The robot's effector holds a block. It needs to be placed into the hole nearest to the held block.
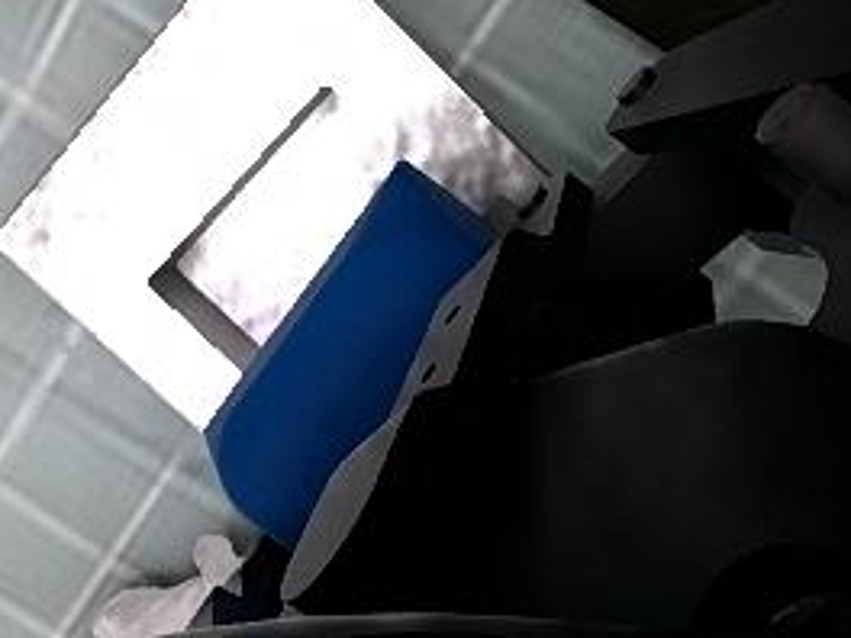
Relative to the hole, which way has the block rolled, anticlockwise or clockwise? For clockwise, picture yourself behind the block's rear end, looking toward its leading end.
Anticlockwise
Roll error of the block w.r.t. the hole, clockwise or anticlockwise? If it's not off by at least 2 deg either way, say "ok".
Anticlockwise
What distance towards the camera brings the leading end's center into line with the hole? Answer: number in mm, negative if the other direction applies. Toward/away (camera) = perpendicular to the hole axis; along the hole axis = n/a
10
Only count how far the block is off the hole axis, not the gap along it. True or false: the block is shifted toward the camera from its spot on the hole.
False
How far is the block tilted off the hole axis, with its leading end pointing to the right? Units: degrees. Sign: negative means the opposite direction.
0
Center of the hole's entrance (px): (331, 282)
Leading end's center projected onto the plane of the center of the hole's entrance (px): (428, 341)
